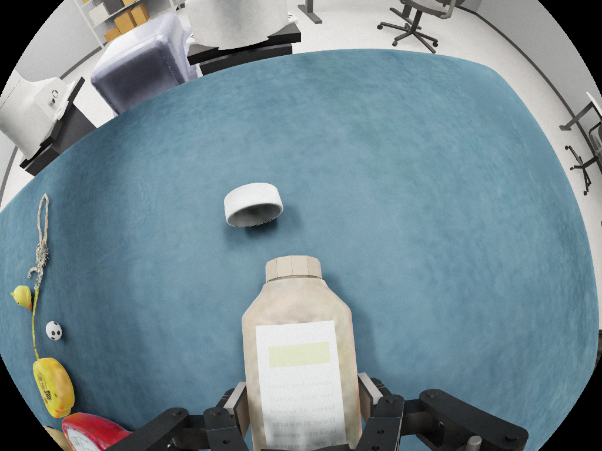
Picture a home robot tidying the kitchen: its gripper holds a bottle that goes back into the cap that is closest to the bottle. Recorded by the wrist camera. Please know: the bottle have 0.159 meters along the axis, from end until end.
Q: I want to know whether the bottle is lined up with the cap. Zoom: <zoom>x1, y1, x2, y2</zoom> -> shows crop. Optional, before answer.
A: <zoom>130, 50, 480, 400</zoom>
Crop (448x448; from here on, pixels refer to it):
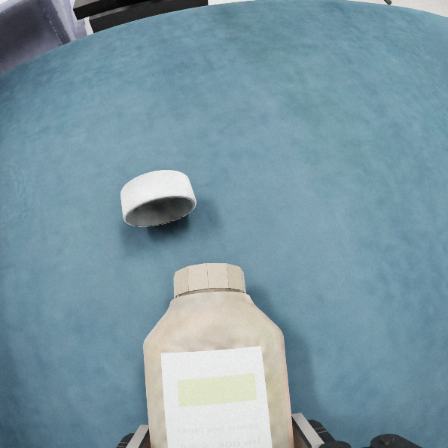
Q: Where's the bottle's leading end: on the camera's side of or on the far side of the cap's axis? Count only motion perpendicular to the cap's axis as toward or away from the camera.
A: camera's side
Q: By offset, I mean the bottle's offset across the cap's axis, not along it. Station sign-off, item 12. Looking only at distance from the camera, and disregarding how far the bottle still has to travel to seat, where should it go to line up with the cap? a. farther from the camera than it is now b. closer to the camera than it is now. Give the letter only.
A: a
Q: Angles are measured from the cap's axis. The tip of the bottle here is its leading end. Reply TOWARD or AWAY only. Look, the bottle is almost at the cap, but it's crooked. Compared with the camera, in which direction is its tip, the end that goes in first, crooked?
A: AWAY
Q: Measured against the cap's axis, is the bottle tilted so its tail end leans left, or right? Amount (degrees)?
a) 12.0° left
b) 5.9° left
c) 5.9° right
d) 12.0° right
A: a
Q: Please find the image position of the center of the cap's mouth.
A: (160, 212)
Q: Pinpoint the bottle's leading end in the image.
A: (208, 275)
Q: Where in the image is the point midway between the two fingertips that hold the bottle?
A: (222, 440)
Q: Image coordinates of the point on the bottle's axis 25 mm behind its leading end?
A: (212, 323)
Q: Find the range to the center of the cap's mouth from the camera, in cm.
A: 16.1 cm
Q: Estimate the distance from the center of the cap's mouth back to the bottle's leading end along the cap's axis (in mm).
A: 40.6
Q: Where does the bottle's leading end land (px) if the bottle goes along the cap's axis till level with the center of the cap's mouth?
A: (188, 203)
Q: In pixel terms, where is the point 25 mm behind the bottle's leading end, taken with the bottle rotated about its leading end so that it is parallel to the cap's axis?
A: (222, 322)
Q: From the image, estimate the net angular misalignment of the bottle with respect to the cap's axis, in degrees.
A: 16.3
